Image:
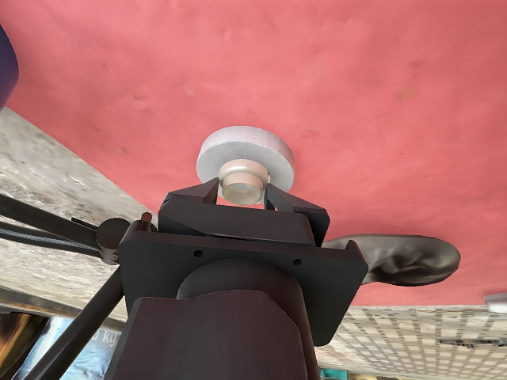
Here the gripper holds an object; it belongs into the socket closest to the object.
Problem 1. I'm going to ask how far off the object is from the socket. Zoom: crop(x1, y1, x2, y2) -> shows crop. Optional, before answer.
crop(190, 90, 310, 210)
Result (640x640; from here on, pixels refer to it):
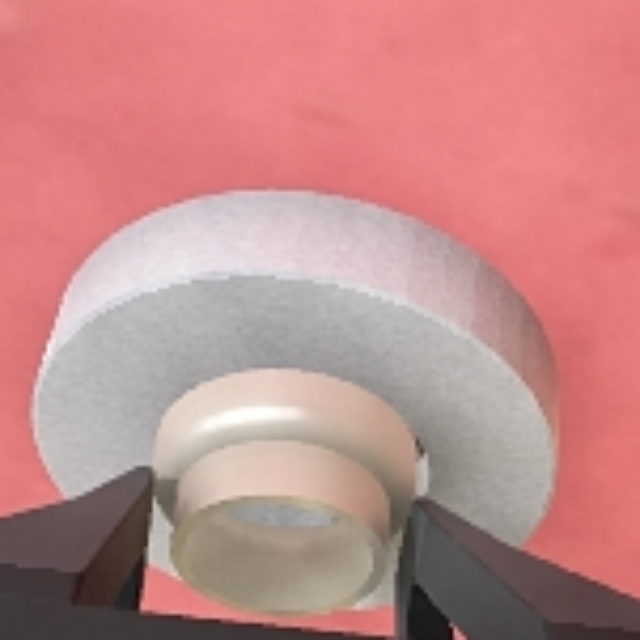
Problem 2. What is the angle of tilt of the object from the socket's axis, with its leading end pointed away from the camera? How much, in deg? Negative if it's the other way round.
0
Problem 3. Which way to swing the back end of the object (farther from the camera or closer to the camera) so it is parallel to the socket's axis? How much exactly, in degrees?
0 degrees
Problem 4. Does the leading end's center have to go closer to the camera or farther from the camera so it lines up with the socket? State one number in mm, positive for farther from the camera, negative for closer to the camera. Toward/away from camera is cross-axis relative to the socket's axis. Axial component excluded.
+13
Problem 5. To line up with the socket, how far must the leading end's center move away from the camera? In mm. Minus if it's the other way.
+13
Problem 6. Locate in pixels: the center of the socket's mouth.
[291, 466]
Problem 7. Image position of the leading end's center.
[286, 457]
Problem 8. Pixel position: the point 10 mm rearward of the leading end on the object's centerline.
[282, 512]
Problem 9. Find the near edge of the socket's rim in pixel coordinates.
[307, 375]
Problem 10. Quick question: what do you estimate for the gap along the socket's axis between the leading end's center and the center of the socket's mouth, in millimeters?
9
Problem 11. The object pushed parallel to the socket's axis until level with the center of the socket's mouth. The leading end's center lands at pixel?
[294, 412]
